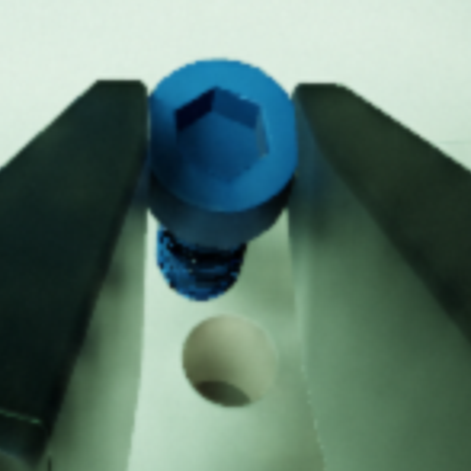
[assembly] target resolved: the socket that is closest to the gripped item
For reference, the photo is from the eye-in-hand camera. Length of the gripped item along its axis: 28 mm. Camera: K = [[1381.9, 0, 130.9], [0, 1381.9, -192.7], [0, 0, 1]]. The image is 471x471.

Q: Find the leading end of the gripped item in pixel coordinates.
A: (198, 256)
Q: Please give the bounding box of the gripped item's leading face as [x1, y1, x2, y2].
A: [155, 213, 242, 300]
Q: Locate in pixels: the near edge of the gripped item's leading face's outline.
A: (190, 300)
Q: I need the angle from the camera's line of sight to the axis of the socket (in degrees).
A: 27°
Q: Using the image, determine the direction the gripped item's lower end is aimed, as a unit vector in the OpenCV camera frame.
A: [-0.02, 0.60, 0.80]
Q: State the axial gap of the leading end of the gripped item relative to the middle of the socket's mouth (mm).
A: 11.5 mm
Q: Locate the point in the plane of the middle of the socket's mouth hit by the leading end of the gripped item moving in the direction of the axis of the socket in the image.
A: (188, 317)
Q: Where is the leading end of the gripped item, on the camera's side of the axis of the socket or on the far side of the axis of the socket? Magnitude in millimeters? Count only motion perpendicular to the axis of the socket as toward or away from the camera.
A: far side, 3.2 mm
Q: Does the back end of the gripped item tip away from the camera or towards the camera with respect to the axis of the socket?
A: towards
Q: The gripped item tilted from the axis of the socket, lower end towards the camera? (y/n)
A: no
